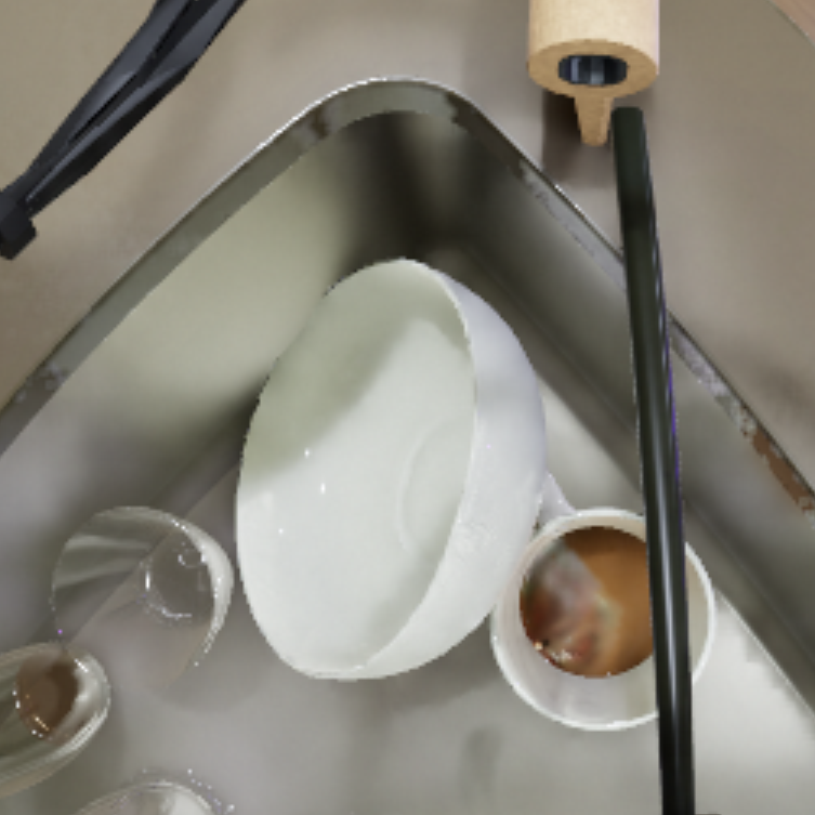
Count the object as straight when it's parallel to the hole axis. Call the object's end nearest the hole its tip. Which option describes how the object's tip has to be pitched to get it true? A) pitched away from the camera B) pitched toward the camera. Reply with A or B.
B
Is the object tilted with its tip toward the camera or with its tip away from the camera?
It's tilted 13.0° with its tip away from the camera.
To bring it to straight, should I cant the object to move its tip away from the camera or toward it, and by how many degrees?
Tip toward the camera, 13.0°
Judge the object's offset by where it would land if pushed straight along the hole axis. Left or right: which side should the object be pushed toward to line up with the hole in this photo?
left
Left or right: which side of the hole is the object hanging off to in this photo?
right
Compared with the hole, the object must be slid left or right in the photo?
Left
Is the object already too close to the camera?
No
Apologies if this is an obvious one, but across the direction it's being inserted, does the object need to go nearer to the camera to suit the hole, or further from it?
nearer
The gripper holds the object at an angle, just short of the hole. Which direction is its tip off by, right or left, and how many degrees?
Left, 5.1 degrees
